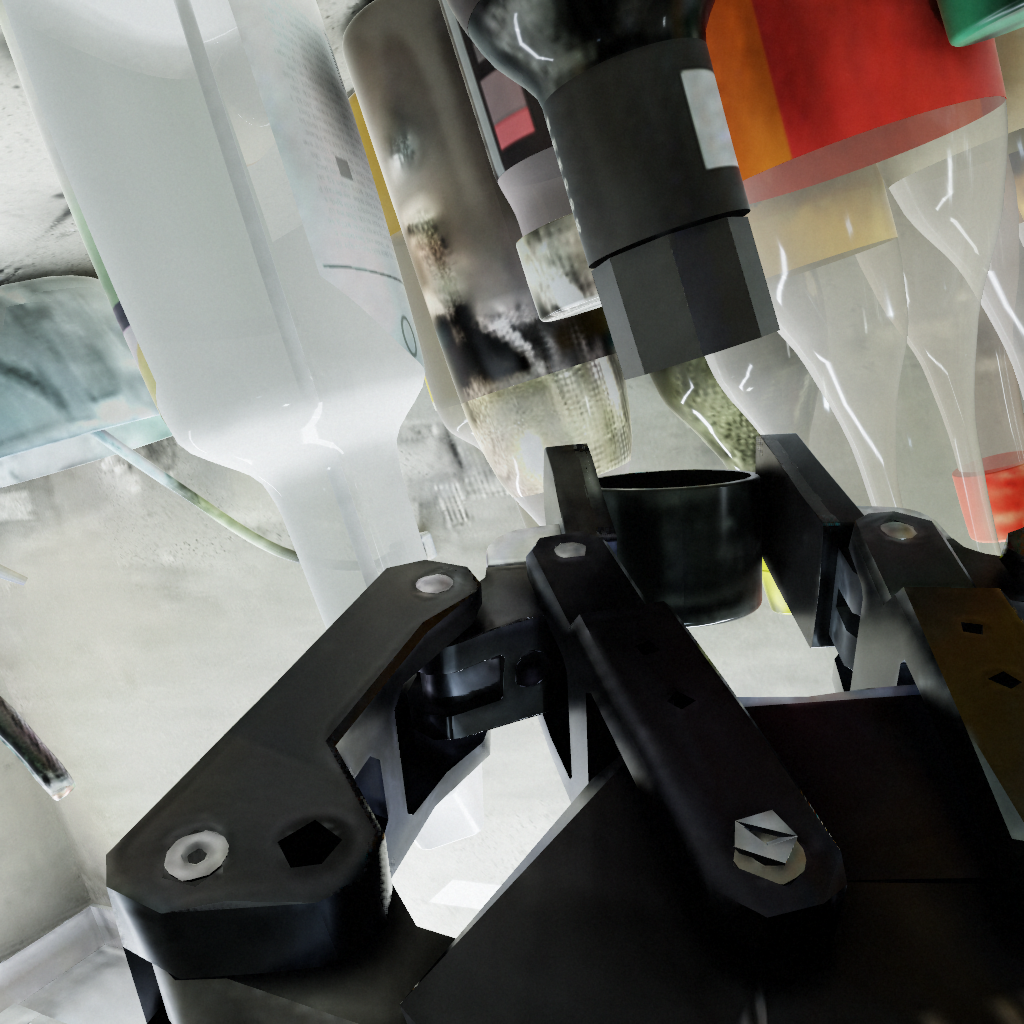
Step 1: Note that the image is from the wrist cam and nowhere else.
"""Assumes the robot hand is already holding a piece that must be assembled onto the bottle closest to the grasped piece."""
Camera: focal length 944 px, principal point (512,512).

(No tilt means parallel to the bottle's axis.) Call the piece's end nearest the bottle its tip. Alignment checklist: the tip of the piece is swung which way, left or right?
right
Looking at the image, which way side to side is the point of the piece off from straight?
Right
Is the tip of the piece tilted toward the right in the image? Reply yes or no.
yes
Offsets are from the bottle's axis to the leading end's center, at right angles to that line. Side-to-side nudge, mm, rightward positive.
12 mm
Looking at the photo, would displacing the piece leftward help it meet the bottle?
No
